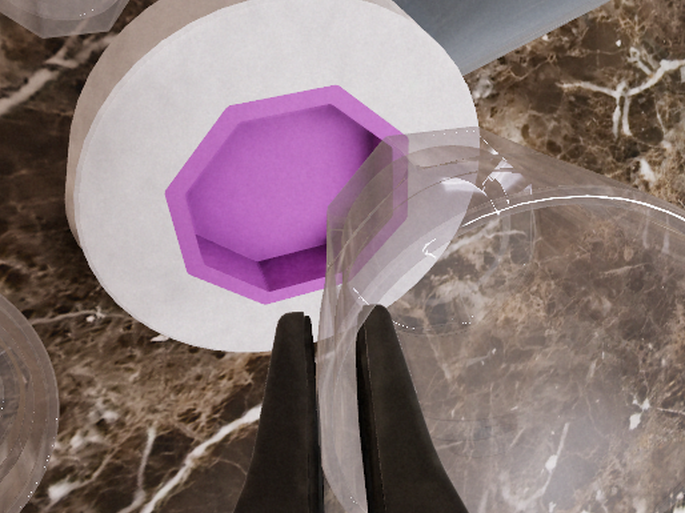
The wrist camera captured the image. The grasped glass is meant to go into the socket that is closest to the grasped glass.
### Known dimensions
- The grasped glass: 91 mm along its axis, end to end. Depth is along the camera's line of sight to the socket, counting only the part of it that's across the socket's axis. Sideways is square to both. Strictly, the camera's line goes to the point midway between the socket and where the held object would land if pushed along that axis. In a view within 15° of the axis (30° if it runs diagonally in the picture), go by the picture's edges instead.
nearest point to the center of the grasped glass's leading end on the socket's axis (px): [331, 272]

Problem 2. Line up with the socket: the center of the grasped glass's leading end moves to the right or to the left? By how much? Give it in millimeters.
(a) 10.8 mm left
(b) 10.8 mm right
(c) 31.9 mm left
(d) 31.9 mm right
c

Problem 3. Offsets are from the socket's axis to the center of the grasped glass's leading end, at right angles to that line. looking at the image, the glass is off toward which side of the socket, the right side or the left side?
the right side
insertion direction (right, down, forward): [-0.37, -0.65, 0.66]
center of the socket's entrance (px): [297, 206]
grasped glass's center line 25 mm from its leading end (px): [455, 267]
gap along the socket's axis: 34.4 mm
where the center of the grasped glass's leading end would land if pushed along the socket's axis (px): [391, 173]
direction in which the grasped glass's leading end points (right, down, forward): [-0.15, -0.45, 0.88]

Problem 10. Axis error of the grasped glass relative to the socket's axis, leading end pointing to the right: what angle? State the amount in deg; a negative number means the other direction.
4

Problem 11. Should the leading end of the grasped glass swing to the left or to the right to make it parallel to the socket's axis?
left
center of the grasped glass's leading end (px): [434, 234]

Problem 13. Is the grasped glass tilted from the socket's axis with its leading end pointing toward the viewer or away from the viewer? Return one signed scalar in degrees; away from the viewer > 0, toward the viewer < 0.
21

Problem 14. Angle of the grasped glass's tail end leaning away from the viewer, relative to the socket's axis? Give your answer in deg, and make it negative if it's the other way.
-21
